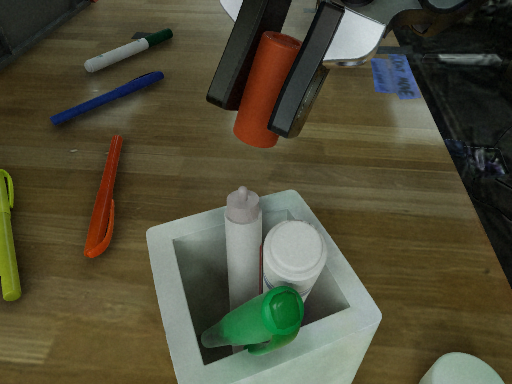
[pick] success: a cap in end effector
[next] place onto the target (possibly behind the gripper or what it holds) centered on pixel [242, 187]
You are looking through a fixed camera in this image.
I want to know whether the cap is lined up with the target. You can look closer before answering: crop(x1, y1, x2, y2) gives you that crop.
crop(170, 50, 350, 230)
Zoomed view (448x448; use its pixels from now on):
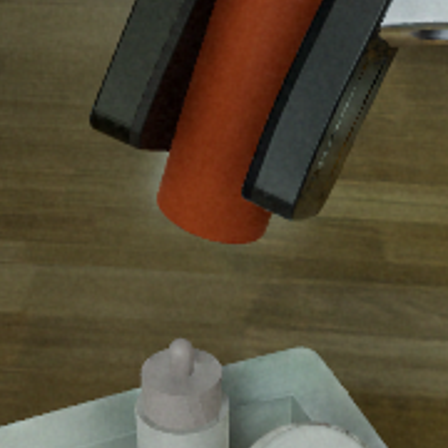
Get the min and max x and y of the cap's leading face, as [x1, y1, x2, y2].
[155, 184, 265, 245]
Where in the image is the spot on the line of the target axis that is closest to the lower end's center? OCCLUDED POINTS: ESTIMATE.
x=177, y=249
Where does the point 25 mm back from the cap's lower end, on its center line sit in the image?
x=269, y=39
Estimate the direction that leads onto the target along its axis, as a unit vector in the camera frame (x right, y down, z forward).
[0.00, 0.72, 0.69]
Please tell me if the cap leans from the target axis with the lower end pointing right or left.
Left
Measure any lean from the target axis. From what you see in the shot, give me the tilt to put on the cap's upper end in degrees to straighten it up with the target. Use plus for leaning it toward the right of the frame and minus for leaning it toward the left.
-17°
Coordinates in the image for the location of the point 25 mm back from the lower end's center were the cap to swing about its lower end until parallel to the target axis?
x=211, y=40
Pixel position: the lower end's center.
x=211, y=213
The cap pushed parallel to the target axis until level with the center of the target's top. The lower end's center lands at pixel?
x=211, y=305
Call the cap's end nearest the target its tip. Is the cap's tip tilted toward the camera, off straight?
Yes.
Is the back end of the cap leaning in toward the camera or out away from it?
away
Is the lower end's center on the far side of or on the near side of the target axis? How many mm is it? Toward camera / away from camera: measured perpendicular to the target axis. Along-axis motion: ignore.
Far side, 8.1 mm
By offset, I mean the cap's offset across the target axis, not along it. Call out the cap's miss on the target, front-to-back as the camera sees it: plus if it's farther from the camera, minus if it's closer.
+8.1 mm
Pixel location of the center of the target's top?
x=180, y=342
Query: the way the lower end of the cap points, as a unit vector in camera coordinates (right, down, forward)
[-0.29, 0.77, 0.57]
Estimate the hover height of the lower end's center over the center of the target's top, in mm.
16.8 mm
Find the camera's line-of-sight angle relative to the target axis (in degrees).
47°
